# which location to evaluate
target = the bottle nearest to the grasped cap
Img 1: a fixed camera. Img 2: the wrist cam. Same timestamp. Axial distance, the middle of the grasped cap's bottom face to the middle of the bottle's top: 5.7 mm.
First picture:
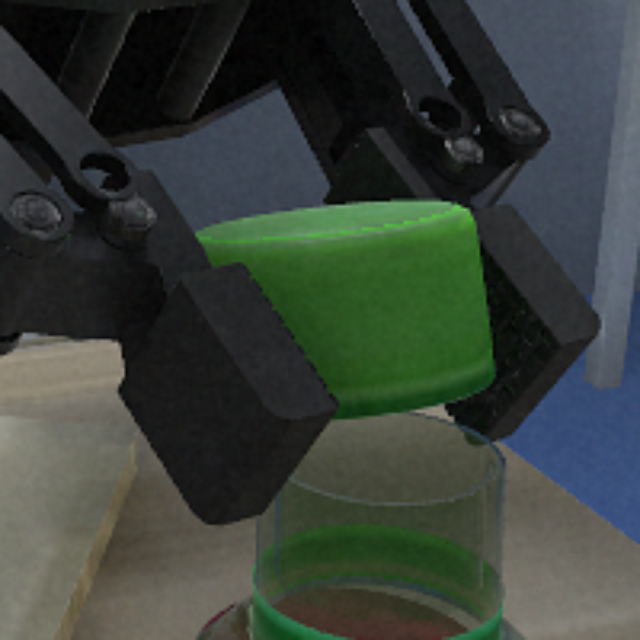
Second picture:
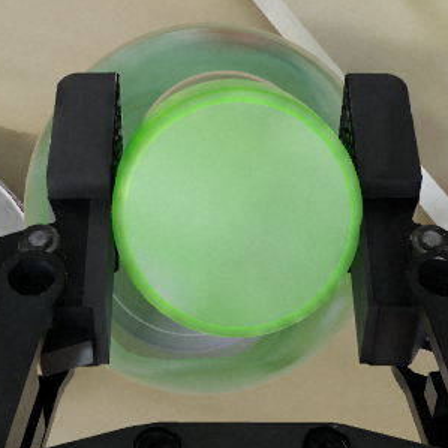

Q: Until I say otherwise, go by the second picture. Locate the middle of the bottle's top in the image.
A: (225, 159)
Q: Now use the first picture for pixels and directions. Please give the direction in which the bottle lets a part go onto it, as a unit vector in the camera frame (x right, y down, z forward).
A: [0.01, 0.92, 0.38]
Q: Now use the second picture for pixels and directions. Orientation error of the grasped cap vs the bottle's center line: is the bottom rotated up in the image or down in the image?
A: up
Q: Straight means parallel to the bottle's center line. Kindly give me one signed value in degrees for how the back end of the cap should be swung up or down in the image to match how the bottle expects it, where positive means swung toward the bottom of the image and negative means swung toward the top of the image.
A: -14°
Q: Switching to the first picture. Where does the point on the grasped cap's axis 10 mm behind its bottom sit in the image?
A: (336, 294)
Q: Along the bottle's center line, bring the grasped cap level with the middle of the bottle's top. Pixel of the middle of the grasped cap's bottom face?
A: (342, 439)
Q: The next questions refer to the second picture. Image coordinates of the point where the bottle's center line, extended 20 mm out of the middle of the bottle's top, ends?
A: (231, 134)
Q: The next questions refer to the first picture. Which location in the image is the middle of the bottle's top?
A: (382, 455)
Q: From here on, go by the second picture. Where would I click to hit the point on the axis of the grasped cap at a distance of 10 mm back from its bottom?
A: (233, 204)
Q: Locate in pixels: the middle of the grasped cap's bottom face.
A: (231, 194)
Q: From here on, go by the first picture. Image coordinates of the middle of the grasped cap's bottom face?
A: (345, 389)
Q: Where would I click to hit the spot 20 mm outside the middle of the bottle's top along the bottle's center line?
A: (395, 271)
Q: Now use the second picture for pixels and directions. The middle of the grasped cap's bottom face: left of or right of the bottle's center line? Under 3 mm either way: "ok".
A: ok
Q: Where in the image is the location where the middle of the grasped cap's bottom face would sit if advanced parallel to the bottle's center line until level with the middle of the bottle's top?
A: (229, 200)
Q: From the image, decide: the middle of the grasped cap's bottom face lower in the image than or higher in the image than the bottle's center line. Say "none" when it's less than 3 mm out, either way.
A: lower
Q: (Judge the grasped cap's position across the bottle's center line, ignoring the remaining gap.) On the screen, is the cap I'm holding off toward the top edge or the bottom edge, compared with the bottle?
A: bottom
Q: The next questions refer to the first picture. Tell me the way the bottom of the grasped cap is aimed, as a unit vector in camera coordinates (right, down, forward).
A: [0.12, 0.98, 0.18]
